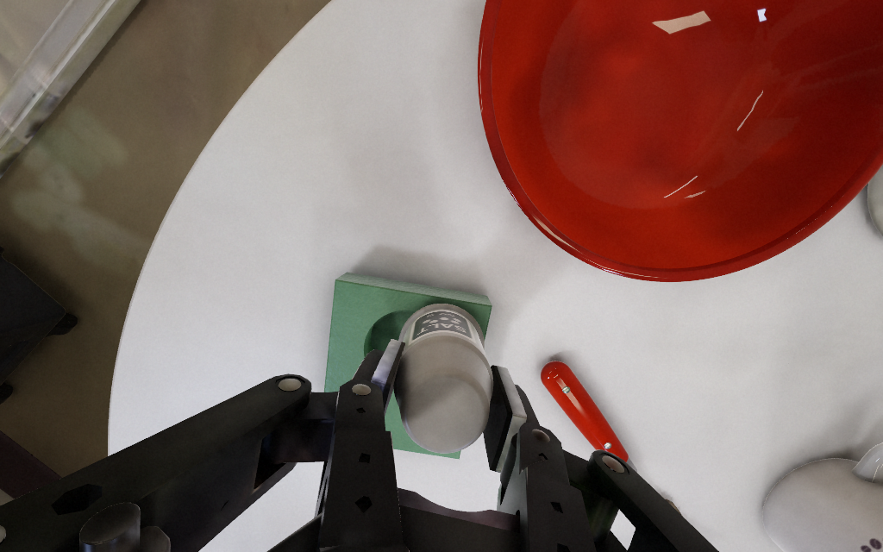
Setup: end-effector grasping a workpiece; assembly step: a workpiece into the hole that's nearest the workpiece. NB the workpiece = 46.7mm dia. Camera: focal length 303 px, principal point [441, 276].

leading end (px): [441, 344]
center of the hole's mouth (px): [407, 351]
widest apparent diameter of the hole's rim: 87 px
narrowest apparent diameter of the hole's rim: 80 px
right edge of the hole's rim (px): [450, 358]
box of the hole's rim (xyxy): [363, 310, 450, 390]
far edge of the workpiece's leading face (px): [435, 385]
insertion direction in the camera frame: [0.01, -0.21, 0.98]
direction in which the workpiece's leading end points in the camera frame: [-0.02, -0.08, 1.00]
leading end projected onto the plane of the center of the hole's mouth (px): [441, 341]
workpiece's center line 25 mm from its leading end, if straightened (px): [440, 367]
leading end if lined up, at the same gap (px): [406, 355]
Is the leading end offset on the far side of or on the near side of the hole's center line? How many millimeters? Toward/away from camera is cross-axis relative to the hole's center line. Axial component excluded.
9.3 mm to the near side
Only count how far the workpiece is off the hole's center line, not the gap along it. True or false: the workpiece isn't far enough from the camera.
True
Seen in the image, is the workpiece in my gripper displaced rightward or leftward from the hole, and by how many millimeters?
Rightward, 18.2 mm
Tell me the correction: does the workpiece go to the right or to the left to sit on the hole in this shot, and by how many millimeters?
To the left, 18.2 millimeters
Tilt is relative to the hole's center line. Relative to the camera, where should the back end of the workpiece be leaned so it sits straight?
Away from the camera
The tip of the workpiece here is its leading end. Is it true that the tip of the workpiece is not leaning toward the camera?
Yes
